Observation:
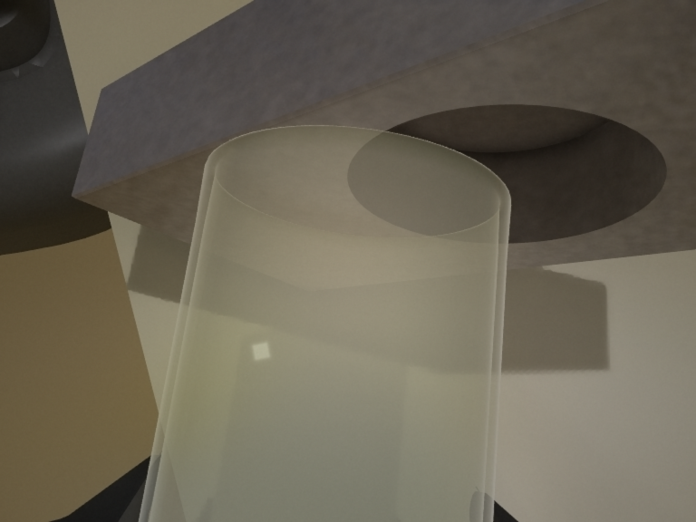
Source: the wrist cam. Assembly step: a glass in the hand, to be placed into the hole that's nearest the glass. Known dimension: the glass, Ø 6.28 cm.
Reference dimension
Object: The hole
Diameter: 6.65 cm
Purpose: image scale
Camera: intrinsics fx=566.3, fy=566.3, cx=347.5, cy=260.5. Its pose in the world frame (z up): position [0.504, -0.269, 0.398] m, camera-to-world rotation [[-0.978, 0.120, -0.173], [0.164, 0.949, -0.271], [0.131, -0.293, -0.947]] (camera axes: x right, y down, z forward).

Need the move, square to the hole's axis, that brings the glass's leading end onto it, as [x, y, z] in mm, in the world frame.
[-29.9, 8.4, -1.8]
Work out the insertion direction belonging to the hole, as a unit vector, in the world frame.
[-0.27, -0.96, 0.00]
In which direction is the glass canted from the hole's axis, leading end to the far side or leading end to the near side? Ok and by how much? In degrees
Near side, 4.2 degrees
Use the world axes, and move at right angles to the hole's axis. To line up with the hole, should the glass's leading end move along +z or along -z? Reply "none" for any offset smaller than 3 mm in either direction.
none
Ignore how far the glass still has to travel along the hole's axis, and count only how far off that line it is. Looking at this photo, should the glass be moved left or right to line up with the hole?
It should be moved right.
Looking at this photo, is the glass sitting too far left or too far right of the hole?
It's sitting too far left.
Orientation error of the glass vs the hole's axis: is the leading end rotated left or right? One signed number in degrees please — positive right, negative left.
+1.1
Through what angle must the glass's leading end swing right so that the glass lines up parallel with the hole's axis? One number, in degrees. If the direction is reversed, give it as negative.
-1.1
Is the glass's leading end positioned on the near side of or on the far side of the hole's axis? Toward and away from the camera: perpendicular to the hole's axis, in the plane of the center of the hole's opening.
Near side
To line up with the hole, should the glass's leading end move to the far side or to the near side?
Far side
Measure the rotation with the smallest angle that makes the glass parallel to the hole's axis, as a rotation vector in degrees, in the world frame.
[4, -1, 0]
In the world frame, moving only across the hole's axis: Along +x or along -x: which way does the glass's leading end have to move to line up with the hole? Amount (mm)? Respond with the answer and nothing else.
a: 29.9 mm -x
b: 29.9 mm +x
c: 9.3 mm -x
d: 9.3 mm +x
a
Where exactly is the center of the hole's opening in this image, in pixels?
x=495, y=190
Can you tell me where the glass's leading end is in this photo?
x=356, y=194
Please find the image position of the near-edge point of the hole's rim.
x=524, y=104
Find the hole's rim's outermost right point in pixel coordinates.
x=654, y=198
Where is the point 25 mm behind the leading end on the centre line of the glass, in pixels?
x=342, y=311
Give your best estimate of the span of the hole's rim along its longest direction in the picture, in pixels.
319 px
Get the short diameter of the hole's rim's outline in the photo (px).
139 px
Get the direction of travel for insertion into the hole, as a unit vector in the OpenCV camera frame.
[0.11, -0.95, 0.31]
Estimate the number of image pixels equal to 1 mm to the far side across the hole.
2.1
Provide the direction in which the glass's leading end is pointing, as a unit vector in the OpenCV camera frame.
[0.12, -0.96, 0.23]
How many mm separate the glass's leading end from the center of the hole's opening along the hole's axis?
6.9 mm
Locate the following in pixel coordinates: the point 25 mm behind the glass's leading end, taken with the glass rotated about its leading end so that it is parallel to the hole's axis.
x=343, y=310
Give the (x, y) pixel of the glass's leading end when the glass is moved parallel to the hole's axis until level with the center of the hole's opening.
x=359, y=165
